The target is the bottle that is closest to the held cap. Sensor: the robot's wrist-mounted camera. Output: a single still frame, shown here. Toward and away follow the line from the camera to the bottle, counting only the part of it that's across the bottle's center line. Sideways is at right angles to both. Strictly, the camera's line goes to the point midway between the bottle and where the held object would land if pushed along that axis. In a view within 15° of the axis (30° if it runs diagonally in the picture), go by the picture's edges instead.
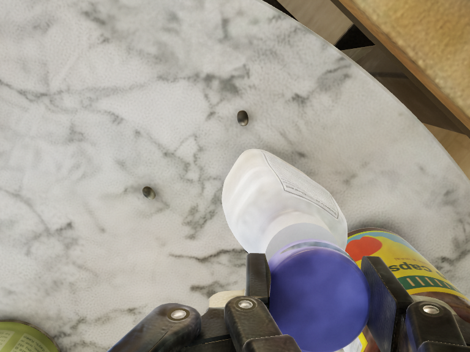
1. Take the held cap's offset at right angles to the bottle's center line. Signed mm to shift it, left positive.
-1.6 mm
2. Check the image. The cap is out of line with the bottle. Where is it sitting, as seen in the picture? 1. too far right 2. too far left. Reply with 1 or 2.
2
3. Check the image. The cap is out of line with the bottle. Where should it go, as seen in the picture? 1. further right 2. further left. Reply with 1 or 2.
1
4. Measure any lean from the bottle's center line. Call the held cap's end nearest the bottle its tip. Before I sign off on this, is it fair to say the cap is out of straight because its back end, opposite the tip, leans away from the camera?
No
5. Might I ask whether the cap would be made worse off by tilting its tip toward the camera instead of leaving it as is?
No
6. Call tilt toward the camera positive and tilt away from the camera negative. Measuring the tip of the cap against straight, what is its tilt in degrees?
-7°
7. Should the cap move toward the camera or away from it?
away
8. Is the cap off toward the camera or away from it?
toward
